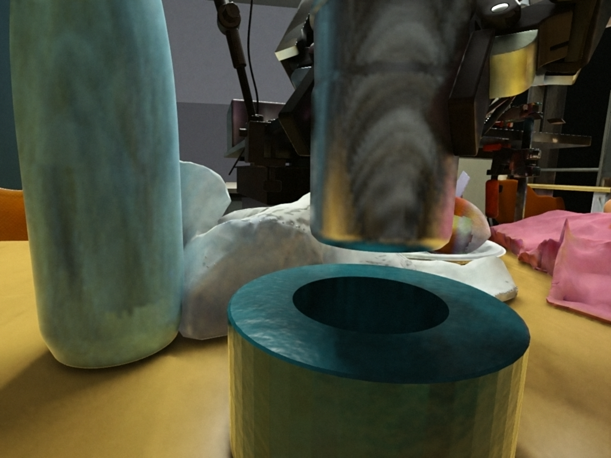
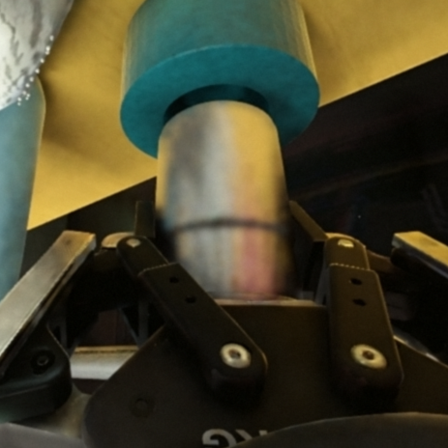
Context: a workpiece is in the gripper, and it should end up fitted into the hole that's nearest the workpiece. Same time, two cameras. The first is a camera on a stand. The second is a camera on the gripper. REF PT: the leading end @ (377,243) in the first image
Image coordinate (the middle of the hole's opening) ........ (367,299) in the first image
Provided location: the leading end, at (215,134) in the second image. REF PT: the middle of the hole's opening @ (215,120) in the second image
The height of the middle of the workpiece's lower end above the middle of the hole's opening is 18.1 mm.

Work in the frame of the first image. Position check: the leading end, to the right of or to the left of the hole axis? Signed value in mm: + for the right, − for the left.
2
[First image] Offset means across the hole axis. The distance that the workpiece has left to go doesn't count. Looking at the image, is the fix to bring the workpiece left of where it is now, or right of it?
The fix is to bring it left.
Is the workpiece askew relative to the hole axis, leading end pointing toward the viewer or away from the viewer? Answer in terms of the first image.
Toward
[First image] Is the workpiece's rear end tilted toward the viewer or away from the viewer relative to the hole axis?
Away
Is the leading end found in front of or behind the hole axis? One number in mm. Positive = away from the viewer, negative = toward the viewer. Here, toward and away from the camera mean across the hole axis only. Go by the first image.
14
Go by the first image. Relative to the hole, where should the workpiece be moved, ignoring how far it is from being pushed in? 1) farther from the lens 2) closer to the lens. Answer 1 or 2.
2
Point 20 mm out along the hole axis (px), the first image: (370,245)
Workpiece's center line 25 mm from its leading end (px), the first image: (380,178)
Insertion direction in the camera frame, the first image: [-0.02, 0.99, 0.16]
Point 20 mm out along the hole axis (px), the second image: (217,153)
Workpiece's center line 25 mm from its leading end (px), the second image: (218,180)
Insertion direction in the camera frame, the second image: [0.03, -0.92, 0.40]
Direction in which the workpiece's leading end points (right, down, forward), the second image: [0.05, -0.89, 0.45]
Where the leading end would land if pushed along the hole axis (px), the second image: (213,103)
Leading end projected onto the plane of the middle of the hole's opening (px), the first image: (374,287)
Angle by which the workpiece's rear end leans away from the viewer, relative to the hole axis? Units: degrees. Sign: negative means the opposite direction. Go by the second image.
-3
